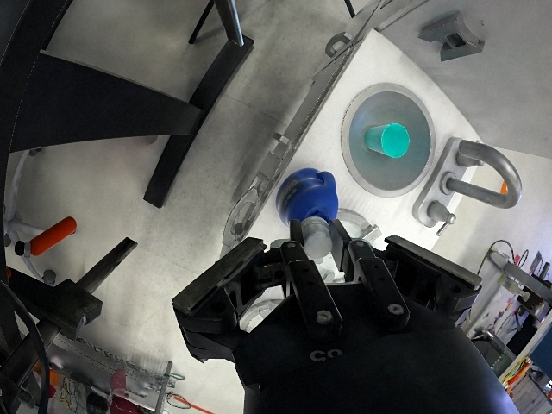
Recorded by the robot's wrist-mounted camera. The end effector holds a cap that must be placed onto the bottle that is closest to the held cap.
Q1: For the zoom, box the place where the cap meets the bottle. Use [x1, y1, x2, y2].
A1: [280, 180, 380, 280]
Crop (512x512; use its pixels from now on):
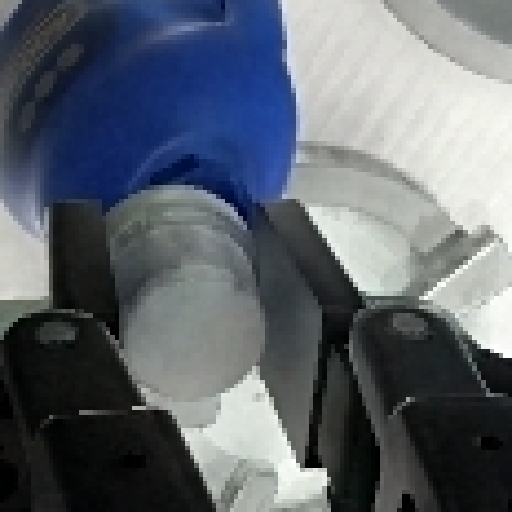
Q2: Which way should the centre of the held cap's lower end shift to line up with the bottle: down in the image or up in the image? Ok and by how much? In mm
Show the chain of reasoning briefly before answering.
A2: Leading end at [168, 263], bottle at [202, 220]
Gap along the axis ≈ 31.3 mm
Pushed straight on, it lands at [124, 190]
Its miss has a component of 33.9 px up in the image
Scale that way ≈ 5.56 px/mm
Offset = 33.9 / 5.56 = 6.1 mm
=> 6.1 mm down
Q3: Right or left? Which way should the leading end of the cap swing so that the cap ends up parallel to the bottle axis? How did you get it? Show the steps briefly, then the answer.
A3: Leading end at [168, 263]
20 mm back along its center line: [191, 326]
If it were straight, that would be at [205, 323]
The difference has a component of 13.1 px left
At about 7.46 px/mm, that's 13.1 / 7.46 = 1.8 mm
Its tail end leans asin(1.8 / 20) = 5° that way, so its leading end points right
=> Left
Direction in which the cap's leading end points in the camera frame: [-0.01, -0.32, 0.95]
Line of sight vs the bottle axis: 26°
